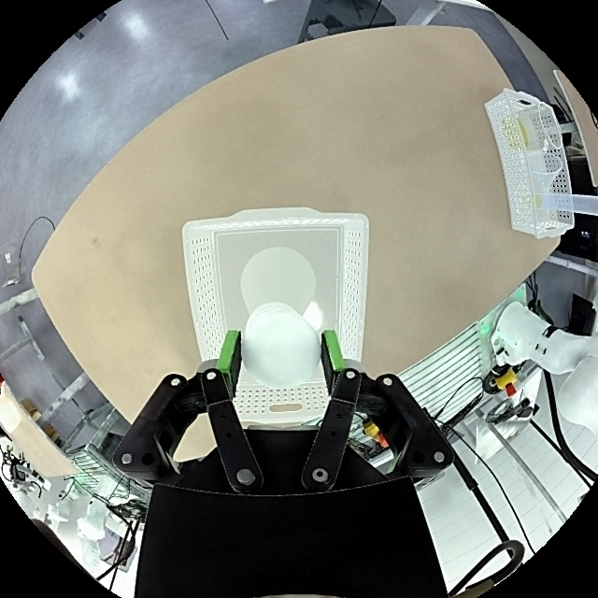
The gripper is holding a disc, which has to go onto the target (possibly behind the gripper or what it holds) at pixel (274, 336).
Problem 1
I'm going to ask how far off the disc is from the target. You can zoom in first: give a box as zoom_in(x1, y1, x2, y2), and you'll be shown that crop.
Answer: zoom_in(190, 280, 320, 410)
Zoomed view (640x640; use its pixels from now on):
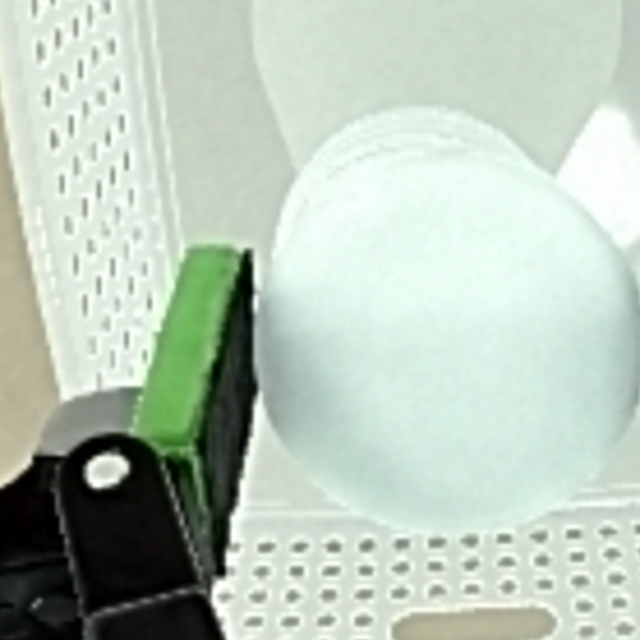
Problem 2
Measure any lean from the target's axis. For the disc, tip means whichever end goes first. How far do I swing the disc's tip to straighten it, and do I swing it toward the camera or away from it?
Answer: 17.5°, toward the camera
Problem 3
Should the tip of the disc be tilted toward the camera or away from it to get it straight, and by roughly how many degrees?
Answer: Toward the camera, 17.5°
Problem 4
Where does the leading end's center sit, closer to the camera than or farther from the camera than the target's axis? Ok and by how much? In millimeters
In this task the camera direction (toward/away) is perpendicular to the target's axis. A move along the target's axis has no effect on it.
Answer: farther, 0.4 mm
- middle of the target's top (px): (418, 275)
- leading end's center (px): (450, 332)
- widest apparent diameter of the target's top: 293 px
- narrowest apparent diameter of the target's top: 262 px
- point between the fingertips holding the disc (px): (450, 296)
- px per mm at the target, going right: 6.5
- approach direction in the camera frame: [-0.06, -0.30, 0.95]
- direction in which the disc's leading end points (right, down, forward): [-0.07, 0.00, 1.00]
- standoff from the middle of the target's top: 16.8 mm
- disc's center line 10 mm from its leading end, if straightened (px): (450, 368)
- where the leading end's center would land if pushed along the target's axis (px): (451, 279)
